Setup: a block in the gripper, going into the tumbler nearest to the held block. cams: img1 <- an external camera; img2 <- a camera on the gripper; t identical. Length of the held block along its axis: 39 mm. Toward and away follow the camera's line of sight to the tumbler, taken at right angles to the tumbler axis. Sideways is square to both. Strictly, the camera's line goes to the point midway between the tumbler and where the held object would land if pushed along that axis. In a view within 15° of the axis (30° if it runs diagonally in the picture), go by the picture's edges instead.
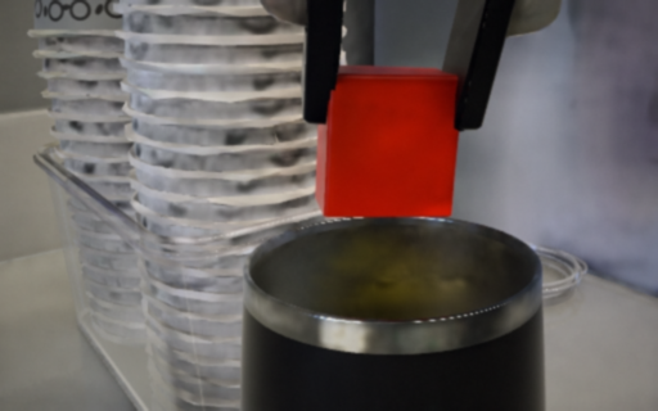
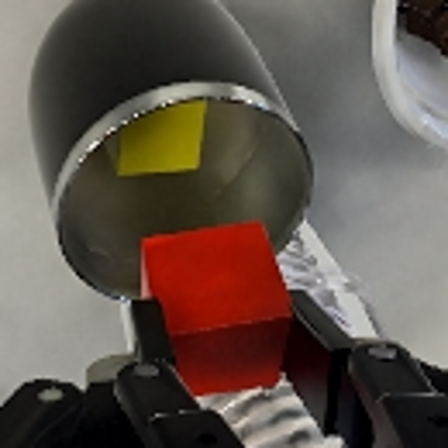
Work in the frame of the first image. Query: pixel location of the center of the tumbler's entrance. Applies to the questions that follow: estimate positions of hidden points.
(389, 259)
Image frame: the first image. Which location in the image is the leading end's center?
(379, 208)
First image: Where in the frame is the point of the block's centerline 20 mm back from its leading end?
(383, 136)
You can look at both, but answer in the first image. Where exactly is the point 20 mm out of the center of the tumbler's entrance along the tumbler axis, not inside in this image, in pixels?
(389, 187)
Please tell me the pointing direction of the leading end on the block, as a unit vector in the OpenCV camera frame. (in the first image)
[-0.04, 0.99, 0.17]
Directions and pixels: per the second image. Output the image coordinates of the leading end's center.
(197, 261)
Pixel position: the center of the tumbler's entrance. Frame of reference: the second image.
(185, 214)
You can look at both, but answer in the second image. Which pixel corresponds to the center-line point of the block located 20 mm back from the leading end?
(209, 314)
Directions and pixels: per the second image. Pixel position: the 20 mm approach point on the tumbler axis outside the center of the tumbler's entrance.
(202, 257)
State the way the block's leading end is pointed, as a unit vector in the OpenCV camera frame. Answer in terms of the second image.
[-0.07, -0.76, 0.64]
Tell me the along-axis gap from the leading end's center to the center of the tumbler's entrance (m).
0.0116
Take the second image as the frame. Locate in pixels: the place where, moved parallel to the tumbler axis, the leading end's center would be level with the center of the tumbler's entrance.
(188, 237)
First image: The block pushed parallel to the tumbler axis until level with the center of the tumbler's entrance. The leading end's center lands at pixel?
(379, 247)
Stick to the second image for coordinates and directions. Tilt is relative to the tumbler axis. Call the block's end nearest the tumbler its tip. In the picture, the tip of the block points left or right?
right
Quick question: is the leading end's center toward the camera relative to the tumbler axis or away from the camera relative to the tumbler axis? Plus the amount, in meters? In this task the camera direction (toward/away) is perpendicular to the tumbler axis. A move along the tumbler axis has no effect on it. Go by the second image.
0.0088 m away
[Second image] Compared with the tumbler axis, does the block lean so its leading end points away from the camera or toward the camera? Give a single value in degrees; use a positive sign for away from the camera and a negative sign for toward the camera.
-5
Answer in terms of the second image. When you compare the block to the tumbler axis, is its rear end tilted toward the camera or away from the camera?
Away
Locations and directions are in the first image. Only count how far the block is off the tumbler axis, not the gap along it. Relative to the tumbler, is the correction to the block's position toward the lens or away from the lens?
Toward the lens
